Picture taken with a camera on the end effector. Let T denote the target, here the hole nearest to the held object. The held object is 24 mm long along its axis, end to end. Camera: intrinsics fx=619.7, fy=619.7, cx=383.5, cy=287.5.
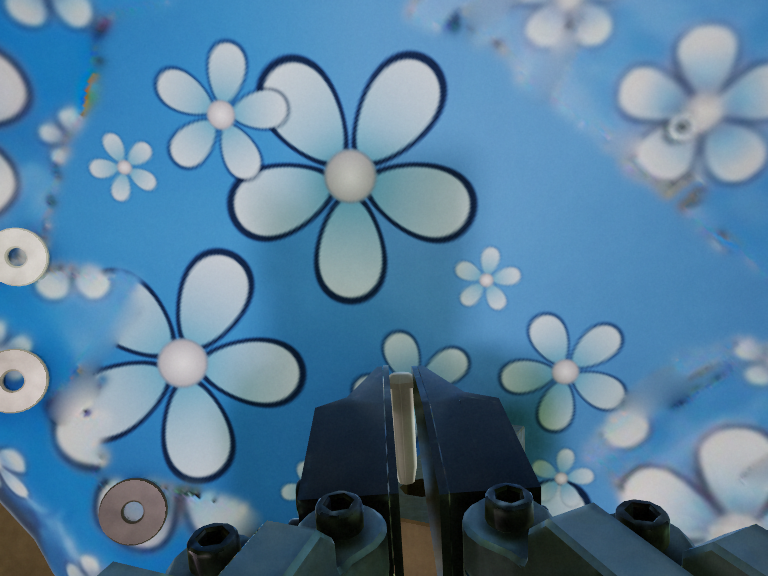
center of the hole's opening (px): (422, 487)
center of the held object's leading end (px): (406, 481)
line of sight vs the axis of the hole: 67°
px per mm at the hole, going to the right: 4.5
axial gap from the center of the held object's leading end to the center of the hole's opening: 3 mm
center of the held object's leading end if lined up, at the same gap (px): (421, 475)
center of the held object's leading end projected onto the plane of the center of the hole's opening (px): (407, 493)
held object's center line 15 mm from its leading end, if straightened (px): (403, 413)

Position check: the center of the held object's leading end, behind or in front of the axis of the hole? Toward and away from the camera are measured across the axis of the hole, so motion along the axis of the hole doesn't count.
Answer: in front
